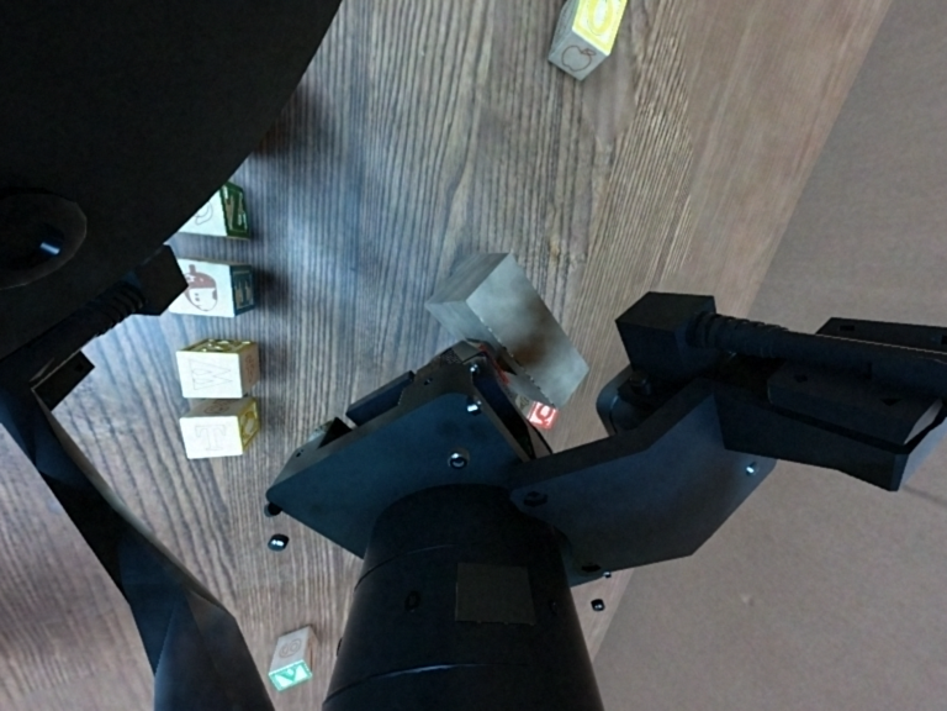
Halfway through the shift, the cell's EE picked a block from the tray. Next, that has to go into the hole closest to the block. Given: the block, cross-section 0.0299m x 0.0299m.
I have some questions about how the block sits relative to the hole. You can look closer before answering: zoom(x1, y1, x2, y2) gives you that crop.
zoom(440, 290, 570, 420)
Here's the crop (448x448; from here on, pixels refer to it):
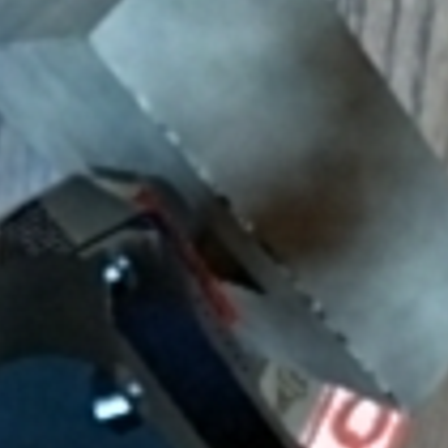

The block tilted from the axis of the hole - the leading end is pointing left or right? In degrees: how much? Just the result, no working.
7° right

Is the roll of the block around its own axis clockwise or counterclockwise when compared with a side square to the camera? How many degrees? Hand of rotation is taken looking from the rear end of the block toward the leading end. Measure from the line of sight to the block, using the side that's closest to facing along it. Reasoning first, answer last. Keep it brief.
Across its leading end, its midline runs from (110, 177) to (205, 303)
Square to the camera, that would run from (102, 180) to (216, 304)
So it's rolled about 21° clockwise
Answer: 21° clockwise

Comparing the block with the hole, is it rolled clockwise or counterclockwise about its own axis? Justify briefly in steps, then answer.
Across its leading end, its midline runs from (110, 177) to (205, 303)
Matched to the hole, that would run from (114, 178) to (201, 302)
So it's rolled about 6° counterclockwise
Answer: Counterclockwise

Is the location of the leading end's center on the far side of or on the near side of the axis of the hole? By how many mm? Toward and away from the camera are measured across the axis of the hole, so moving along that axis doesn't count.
Unclear from this view: somewhere between 8.0 mm to the near side and 5.0 mm to the far side. I'd look again from closer, or from another side.
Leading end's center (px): (159, 242)
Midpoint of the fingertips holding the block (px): (76, 286)
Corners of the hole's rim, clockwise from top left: (82, 163), (165, 177), (270, 296), (178, 266)
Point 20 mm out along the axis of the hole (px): (103, 310)
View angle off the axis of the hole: 75°
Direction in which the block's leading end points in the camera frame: [0.73, -0.65, 0.23]
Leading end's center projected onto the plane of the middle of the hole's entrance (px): (175, 222)
